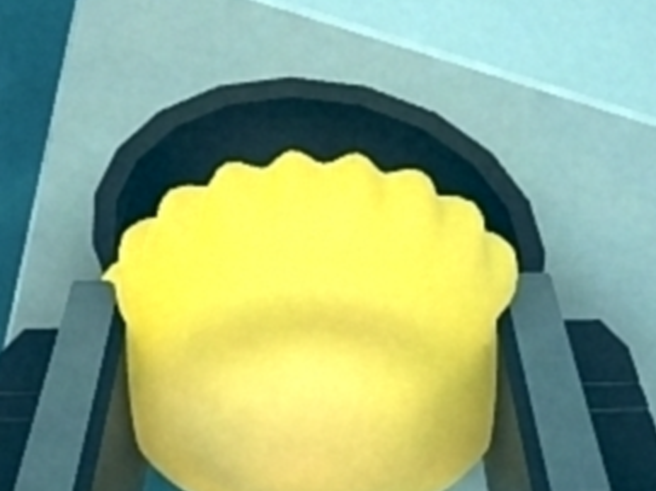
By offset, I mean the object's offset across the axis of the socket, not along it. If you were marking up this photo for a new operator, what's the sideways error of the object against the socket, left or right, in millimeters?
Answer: Right, 0.6 mm
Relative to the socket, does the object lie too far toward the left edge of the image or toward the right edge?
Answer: It lies too far toward the right edge.
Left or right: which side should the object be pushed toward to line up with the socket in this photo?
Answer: left
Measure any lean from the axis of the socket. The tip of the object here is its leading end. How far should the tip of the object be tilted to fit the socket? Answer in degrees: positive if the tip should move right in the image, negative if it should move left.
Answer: +7°
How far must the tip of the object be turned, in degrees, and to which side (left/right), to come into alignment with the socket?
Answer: 7 degrees, right
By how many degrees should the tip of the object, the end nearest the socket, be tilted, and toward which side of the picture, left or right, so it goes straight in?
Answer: 7° to the right
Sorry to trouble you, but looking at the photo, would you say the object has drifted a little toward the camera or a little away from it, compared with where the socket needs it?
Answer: toward
